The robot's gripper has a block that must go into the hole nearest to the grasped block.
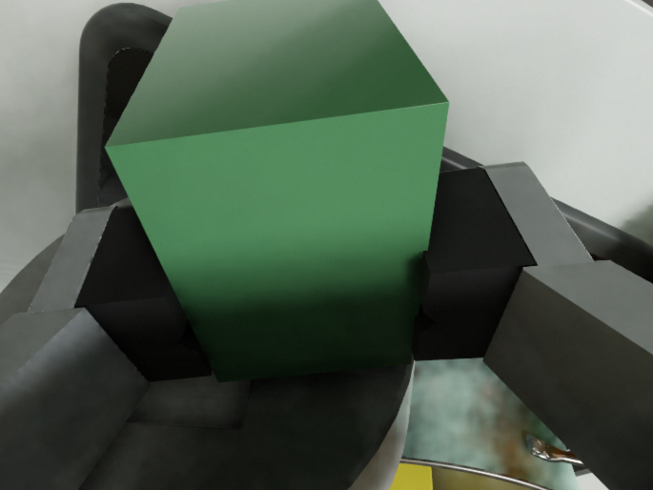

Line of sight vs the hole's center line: 44 deg
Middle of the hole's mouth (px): (181, 303)
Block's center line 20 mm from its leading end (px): (290, 172)
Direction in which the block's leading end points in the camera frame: [0.12, 0.72, 0.68]
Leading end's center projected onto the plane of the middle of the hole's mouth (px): (308, 290)
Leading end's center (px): (304, 270)
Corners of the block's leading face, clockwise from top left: (233, 209), (363, 193), (411, 364), (218, 382)

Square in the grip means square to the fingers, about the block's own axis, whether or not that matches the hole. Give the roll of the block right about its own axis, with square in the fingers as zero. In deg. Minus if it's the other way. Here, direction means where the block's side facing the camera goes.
2

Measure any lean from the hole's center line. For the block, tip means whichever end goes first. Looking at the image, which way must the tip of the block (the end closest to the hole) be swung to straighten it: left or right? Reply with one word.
right
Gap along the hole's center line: 0.52 cm

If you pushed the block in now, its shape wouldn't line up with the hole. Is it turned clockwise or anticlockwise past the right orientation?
It's turned anticlockwise past it.
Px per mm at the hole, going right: 5.7

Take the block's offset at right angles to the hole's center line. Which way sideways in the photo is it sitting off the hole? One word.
right

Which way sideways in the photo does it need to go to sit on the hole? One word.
left
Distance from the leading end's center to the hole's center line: 2.32 cm
